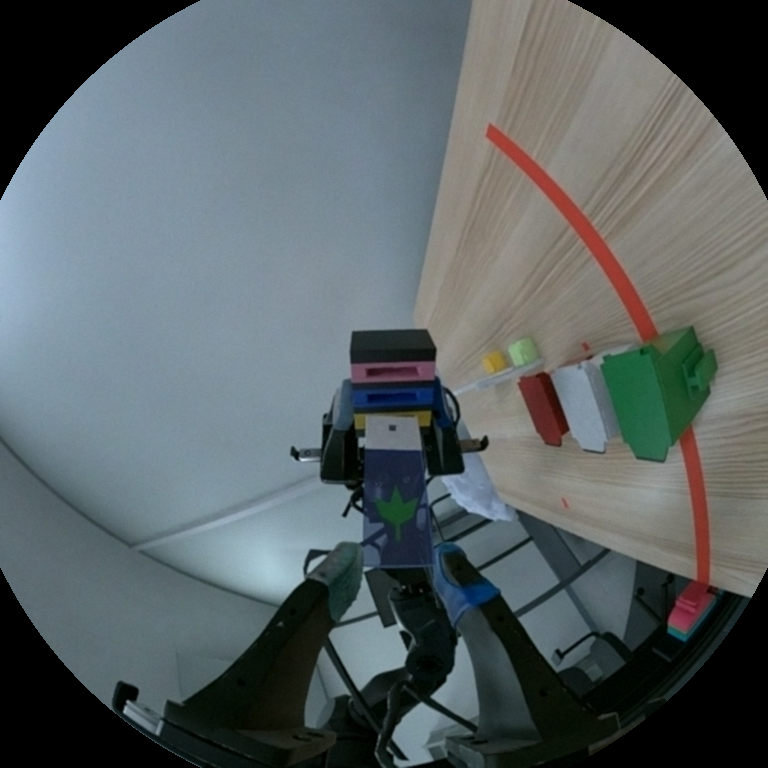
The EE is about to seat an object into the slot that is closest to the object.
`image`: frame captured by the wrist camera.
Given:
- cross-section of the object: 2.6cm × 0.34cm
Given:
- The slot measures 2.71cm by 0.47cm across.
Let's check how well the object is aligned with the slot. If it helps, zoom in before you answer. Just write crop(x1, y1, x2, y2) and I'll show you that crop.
crop(240, 370, 480, 610)
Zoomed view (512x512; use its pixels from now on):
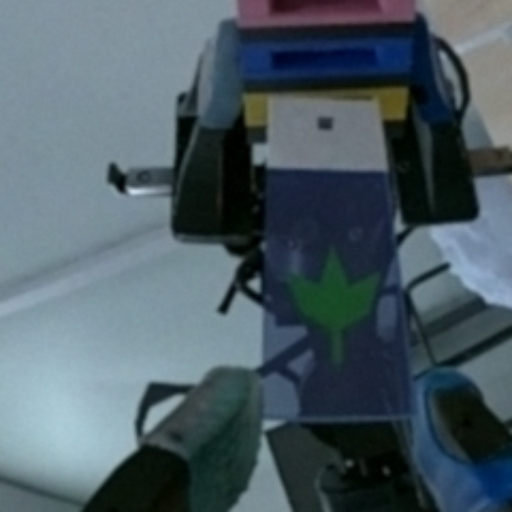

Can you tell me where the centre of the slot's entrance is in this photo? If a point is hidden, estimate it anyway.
(327, 58)

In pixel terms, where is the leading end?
(324, 103)

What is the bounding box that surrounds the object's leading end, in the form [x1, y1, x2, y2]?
[269, 95, 378, 109]

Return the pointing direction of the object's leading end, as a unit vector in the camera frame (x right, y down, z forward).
[-0.02, -0.61, 0.79]

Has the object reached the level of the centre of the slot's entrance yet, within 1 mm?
no

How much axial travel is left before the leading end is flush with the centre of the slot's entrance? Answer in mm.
14.5 mm

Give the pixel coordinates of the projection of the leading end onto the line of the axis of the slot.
(331, 93)

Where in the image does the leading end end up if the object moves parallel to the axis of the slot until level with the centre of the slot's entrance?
(320, 67)

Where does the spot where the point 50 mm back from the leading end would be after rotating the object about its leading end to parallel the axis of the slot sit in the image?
(342, 275)

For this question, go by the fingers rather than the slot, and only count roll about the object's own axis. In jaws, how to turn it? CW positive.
-6°

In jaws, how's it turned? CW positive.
+6°

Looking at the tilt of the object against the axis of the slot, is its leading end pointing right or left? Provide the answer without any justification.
right

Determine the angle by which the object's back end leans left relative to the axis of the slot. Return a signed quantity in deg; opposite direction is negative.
2

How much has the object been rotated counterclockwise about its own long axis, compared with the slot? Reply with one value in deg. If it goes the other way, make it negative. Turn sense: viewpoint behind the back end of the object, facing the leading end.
-4

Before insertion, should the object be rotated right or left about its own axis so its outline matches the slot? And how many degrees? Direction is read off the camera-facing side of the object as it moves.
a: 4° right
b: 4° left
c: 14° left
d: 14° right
b

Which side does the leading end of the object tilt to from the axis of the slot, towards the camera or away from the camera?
towards

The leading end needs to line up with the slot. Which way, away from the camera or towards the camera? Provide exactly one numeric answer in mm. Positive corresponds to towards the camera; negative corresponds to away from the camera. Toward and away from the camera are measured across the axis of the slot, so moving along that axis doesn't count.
2.6

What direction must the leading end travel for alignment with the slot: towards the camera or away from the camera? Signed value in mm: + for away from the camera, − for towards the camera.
-2.6

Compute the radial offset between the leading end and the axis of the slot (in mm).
3.4 mm
